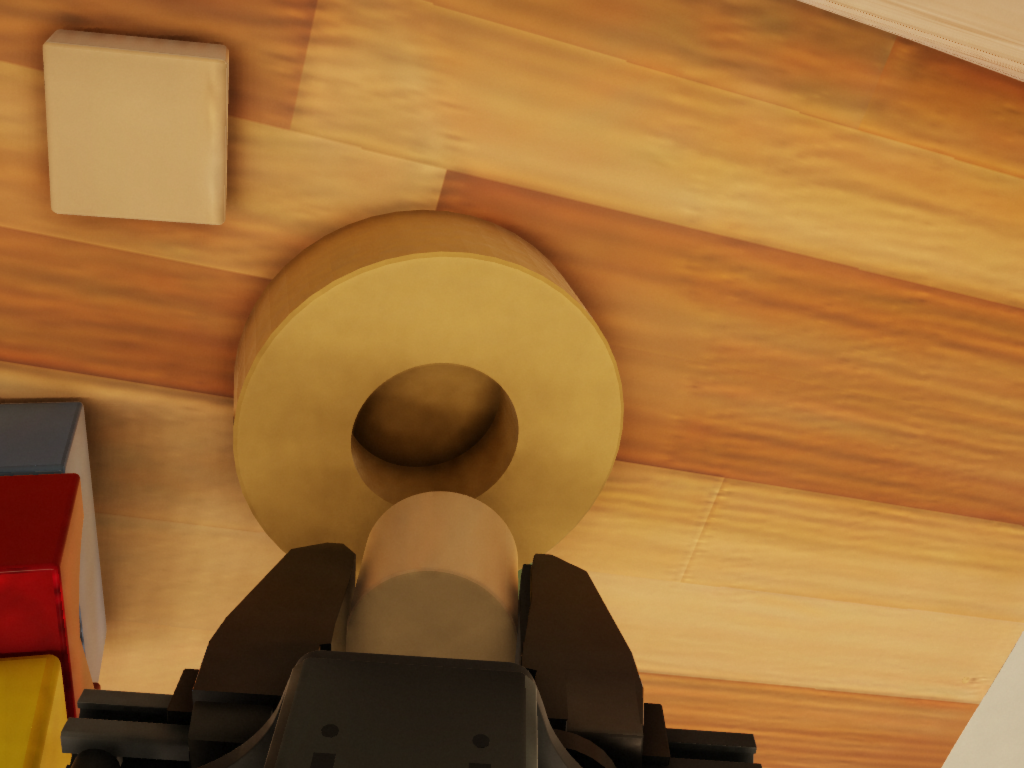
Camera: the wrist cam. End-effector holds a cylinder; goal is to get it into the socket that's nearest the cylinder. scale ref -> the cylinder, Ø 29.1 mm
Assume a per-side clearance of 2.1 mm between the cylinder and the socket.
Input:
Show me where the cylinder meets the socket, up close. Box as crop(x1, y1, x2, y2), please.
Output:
crop(150, 238, 680, 768)
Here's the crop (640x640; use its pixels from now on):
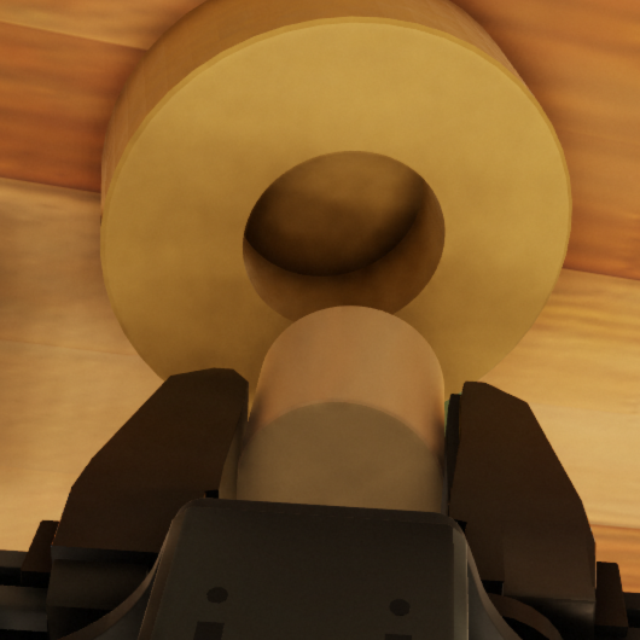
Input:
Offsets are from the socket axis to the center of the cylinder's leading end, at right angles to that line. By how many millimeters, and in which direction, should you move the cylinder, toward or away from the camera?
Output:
16.1 mm toward the camera
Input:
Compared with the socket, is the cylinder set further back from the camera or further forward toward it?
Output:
Further back
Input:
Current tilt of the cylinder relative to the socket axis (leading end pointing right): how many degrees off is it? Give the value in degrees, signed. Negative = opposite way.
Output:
+11
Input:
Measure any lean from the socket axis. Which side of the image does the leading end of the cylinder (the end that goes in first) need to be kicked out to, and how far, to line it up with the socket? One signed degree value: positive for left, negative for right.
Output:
11°
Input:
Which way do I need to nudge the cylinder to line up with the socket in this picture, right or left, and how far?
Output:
Right, 5.5 mm
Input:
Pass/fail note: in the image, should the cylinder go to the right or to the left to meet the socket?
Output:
To the right
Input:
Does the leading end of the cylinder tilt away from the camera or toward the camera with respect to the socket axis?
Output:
Away
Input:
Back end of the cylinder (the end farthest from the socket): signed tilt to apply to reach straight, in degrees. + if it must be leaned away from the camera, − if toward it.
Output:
9°
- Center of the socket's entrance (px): (345, 243)
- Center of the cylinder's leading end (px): (352, 387)
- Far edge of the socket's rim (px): (368, 324)
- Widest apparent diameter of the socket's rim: 205 px
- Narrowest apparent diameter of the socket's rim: 175 px
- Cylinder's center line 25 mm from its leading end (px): (341, 476)
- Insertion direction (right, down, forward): [-0.22, -0.44, 0.87]
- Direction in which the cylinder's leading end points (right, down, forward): [0.00, -0.35, 0.94]
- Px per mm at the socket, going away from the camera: 5.3
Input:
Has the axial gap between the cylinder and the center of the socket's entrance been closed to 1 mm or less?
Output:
No
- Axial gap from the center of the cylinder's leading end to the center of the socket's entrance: 16.2 mm
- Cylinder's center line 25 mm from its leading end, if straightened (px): (380, 489)
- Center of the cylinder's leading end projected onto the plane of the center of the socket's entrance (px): (336, 331)
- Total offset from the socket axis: 17.0 mm
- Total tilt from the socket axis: 14°
